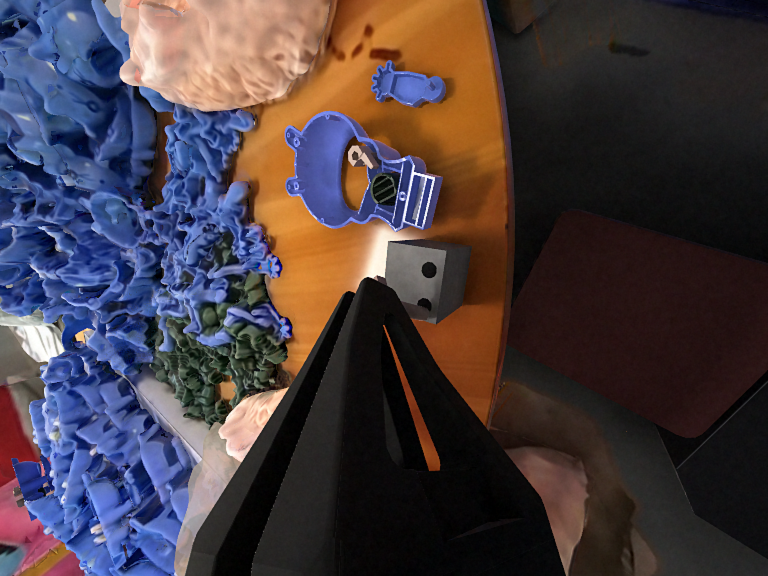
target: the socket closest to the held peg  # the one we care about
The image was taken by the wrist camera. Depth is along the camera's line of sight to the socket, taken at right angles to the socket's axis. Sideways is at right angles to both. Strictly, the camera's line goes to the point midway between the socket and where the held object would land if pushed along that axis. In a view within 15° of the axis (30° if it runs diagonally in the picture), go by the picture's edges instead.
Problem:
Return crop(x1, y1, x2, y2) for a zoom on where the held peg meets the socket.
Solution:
crop(380, 260, 480, 360)
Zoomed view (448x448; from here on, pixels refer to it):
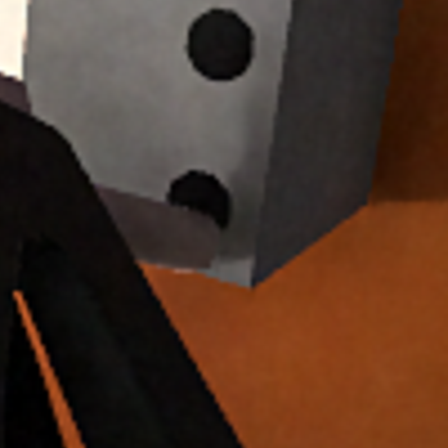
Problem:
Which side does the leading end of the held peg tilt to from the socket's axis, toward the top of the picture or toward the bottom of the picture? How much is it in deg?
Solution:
down, 26°
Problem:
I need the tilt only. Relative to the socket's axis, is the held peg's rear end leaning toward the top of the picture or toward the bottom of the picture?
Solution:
up
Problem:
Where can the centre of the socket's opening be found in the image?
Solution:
(198, 205)
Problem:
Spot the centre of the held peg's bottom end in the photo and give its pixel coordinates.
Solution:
(195, 242)
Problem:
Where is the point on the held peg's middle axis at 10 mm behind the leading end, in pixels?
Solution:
(132, 227)
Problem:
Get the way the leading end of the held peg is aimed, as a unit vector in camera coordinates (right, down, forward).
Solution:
[0.70, 0.21, 0.68]
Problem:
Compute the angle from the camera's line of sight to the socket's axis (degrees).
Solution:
28°
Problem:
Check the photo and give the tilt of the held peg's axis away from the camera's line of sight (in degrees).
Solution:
38°
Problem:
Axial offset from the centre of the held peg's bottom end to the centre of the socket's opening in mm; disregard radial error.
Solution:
3.1 mm
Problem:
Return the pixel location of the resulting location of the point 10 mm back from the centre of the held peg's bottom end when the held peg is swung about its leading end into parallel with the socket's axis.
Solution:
(151, 269)
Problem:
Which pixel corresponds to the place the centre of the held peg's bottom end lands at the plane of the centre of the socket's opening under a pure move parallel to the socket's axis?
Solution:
(208, 235)
